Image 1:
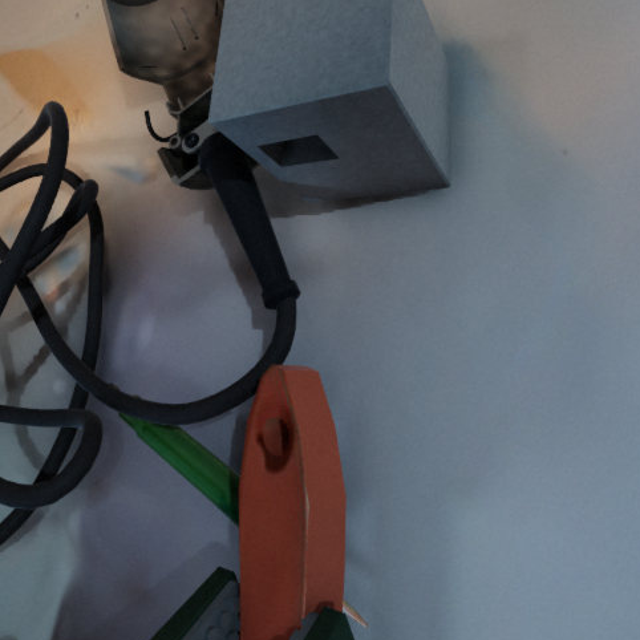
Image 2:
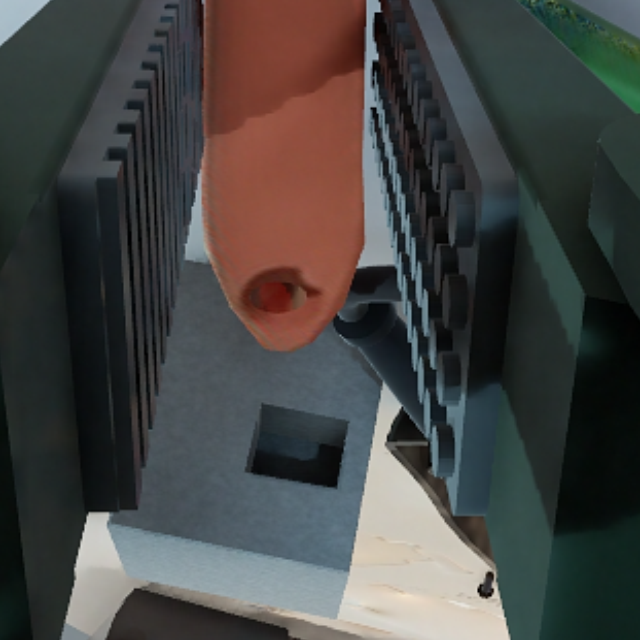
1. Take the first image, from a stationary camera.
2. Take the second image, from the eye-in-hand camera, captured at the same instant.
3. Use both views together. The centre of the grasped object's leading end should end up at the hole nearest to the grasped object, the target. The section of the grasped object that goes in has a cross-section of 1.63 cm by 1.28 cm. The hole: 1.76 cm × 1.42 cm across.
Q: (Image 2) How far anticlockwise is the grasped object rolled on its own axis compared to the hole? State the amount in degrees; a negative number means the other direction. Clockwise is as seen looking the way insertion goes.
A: 12
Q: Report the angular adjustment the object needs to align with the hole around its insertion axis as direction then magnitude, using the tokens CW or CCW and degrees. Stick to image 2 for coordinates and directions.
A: CW 12
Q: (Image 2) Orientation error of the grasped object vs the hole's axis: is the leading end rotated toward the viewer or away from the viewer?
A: Toward
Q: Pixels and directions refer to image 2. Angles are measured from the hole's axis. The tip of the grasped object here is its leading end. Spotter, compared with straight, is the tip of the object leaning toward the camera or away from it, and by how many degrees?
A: Toward the camera, 5°
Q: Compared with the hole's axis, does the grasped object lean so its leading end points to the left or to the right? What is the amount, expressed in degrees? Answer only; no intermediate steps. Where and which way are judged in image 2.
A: 1 deg left
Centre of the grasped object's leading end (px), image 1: (293, 365)
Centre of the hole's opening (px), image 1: (298, 152)
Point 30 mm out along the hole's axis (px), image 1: (288, 261)
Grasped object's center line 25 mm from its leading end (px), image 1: (288, 480)
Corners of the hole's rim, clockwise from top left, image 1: (255, 145), (317, 134), (339, 158), (281, 167)
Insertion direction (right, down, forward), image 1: [0.11, -0.96, 0.27]
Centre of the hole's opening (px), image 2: (297, 445)
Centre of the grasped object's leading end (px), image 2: (282, 315)
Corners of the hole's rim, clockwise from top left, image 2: (260, 402), (349, 420), (336, 490), (244, 472)
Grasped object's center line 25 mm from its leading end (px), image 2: (289, 215)
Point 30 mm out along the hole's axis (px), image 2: (303, 383)
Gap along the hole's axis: 55 mm
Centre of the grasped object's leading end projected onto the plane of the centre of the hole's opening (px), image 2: (276, 444)
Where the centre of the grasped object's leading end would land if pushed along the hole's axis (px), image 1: (310, 148)
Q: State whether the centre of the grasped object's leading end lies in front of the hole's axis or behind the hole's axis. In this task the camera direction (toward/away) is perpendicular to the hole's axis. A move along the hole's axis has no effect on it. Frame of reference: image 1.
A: In front
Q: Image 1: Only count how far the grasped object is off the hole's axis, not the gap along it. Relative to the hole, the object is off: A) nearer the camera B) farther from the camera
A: A
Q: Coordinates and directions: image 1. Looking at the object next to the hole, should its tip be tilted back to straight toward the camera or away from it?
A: Its tip should be tilted back away from the camera.
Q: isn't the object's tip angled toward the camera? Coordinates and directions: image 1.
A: yes
